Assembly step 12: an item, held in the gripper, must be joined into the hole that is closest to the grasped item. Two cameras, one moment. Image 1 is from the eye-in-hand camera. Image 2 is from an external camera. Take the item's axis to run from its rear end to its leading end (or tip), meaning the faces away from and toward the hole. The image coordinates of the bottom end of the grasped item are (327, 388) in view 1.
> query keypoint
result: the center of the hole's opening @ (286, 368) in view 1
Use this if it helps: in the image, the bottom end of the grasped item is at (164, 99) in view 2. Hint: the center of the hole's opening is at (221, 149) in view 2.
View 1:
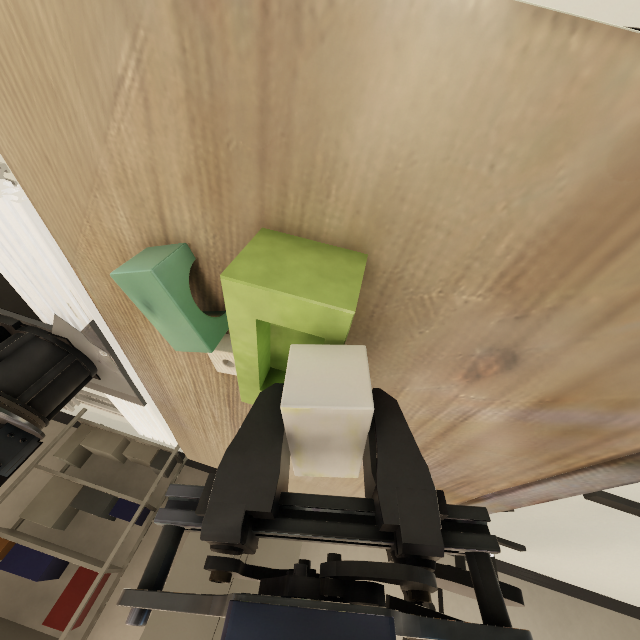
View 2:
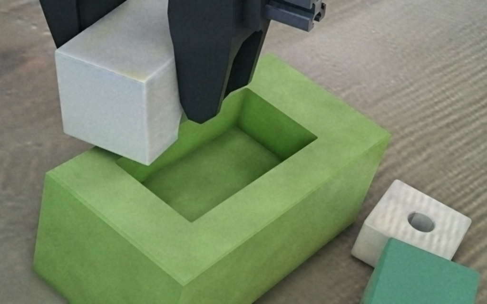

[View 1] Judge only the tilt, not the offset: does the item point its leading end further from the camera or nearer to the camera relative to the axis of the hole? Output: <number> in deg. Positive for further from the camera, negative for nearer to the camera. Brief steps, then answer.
Leading end at (327, 388)
20 mm back along its center line: (326, 428)
If it were straight, that would be at (317, 428)
The difference has a component of 1.9 px nearer to the camera
At about 1.0 px/mm, that's 1.9 / 1.0 = 1.9 mm
Its rear end leans asin(1.9 / 20) = 5° that way, so its leading end points further from the camera
So: 5

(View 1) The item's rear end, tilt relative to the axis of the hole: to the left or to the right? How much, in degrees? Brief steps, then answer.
Leading end at (327, 388)
20 mm back along its center line: (326, 428)
If it were straight, that would be at (317, 428)
The difference has a component of 9.0 px to the right
At about 2.37 px/mm, that's 9.0 / 2.37 = 3.8 mm
Its rear end leans asin(3.8 / 20) = 11° that way, so its leading end points to the left
So: 11 degrees right

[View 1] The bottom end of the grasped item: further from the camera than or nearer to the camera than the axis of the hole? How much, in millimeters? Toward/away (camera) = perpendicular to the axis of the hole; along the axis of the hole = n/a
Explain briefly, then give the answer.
View 1: leading end at (327, 388), hole at (286, 368)
View 2: leading end at (164, 99), hole at (221, 149)
Let g be the gap along the axis, d the offset away from view 1's camera, and s the offset to the right in view 1
s ≈ 22.0 mm
In view 1 it looks 1.4 mm out along the axis: 0.85 g + 0.52 d - 0.05 s = 1.4
In view 2 it looks -21.1 mm across the axis (right is positive): 0.56 d - 0.83 s = -21.1
Solving: g = 6.0 mm, d = -5.1 mm
So: 5.1 mm nearer

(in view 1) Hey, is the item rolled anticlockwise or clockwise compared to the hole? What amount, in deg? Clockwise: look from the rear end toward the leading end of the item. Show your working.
Across its leading end, its midline runs from (295, 387) to (359, 388)
Matched to the hole, that would run from (295, 384) to (358, 391)
So it's rolled about 9° anticlockwise
So: 9 degrees anticlockwise

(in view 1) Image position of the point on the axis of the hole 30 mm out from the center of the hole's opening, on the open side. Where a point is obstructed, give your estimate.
(264, 425)

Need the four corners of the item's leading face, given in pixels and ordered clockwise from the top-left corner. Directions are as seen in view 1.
(290, 342), (366, 344), (354, 420), (299, 419)

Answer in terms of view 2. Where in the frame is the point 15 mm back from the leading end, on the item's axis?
(163, 58)

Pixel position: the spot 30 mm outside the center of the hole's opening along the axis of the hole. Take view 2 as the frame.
(243, 72)

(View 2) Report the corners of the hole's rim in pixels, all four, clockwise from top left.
(113, 161), (246, 87), (318, 137), (191, 223)

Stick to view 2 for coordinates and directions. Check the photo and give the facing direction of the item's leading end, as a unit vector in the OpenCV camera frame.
[-0.02, 0.80, 0.61]

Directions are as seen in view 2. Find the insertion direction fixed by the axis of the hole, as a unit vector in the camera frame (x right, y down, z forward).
[-0.23, 0.74, 0.64]

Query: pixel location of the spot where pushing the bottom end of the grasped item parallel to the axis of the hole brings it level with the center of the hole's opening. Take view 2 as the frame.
(160, 114)

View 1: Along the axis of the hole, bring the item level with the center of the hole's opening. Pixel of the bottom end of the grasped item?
(330, 377)
